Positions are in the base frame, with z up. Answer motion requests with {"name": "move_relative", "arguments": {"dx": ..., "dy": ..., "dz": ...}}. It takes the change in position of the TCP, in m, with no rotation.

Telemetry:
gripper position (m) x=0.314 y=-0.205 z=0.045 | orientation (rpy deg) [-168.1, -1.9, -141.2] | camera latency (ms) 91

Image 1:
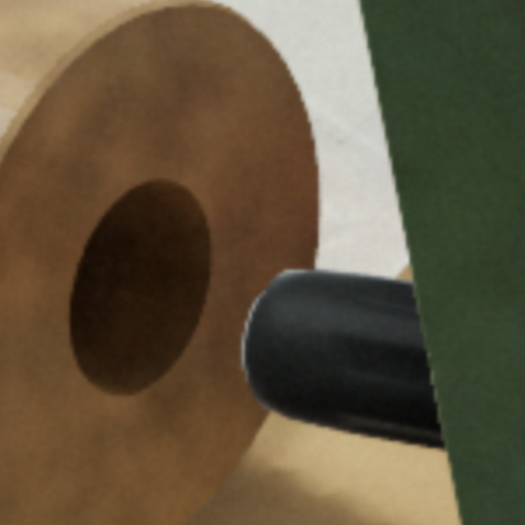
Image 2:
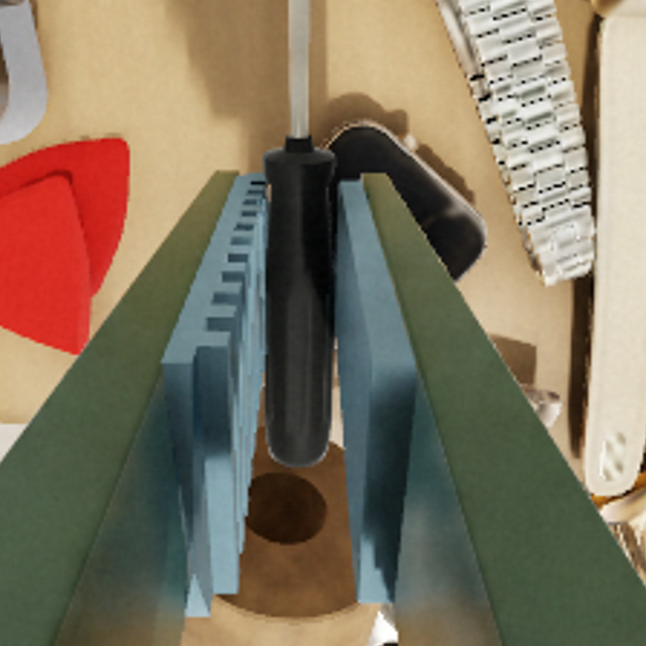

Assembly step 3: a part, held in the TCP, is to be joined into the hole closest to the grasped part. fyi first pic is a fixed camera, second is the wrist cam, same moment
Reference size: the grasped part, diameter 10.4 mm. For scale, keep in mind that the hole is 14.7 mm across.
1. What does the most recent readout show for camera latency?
91 ms
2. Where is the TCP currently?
x=0.314 y=-0.205 z=0.045
